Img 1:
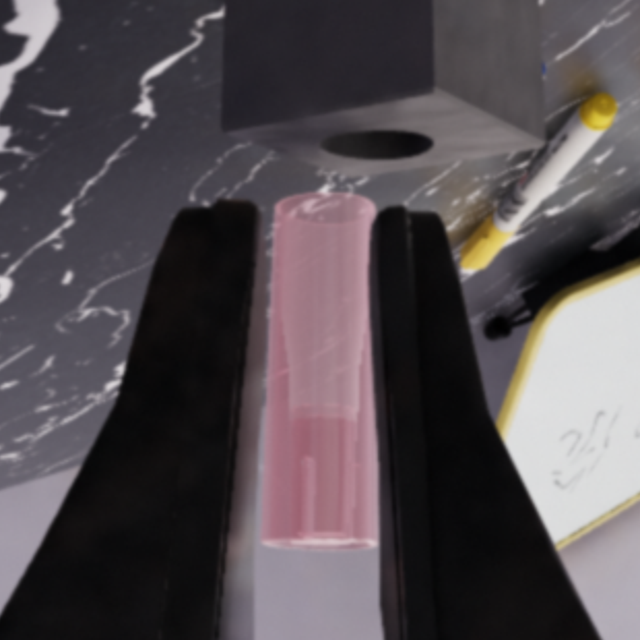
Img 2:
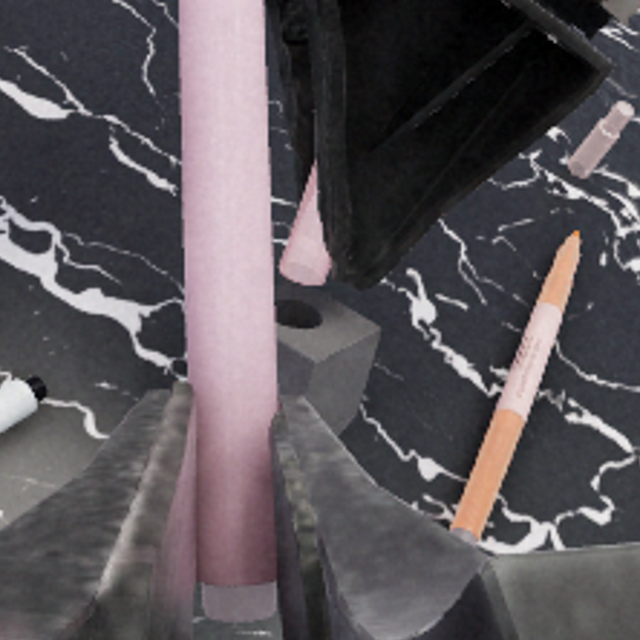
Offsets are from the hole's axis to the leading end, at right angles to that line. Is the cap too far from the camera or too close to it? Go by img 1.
Too close to the camera, by 2 mm.
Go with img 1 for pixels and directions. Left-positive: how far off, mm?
6 mm
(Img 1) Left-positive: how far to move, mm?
-6 mm
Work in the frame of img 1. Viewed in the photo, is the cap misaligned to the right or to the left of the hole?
Left
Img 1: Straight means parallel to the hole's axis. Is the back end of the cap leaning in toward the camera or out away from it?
toward
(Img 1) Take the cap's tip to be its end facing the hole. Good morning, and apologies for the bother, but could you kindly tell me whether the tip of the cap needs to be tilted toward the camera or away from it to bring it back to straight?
Toward
